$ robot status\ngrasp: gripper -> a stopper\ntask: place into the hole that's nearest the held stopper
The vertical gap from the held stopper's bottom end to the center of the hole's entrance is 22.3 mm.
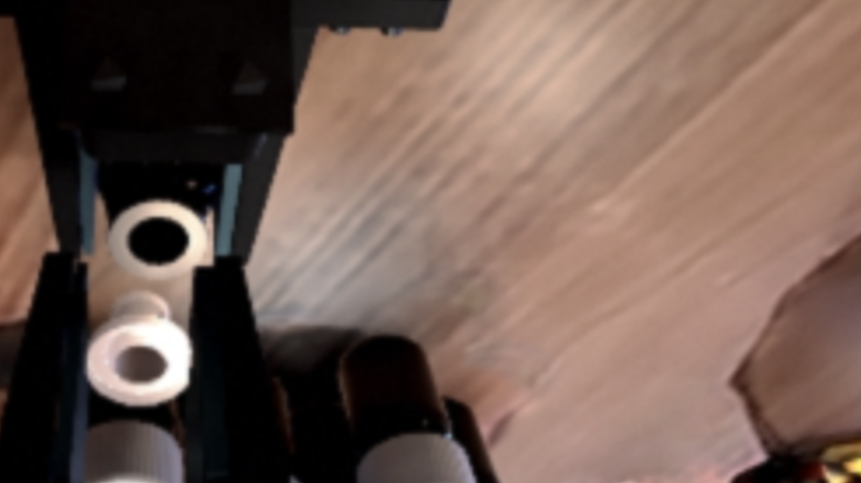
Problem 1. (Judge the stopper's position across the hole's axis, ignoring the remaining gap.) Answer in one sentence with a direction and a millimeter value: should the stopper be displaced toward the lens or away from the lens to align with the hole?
It should be displaced 2 mm away from the lens.

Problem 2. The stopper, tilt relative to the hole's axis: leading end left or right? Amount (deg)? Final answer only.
0 degrees

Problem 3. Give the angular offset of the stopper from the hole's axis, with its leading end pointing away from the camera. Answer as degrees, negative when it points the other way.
3

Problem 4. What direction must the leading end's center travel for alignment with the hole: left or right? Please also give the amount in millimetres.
3 mm right
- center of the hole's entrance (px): (158, 241)
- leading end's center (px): (141, 313)
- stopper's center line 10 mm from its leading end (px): (140, 355)
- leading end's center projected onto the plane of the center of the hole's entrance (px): (141, 230)
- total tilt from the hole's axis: 3 degrees
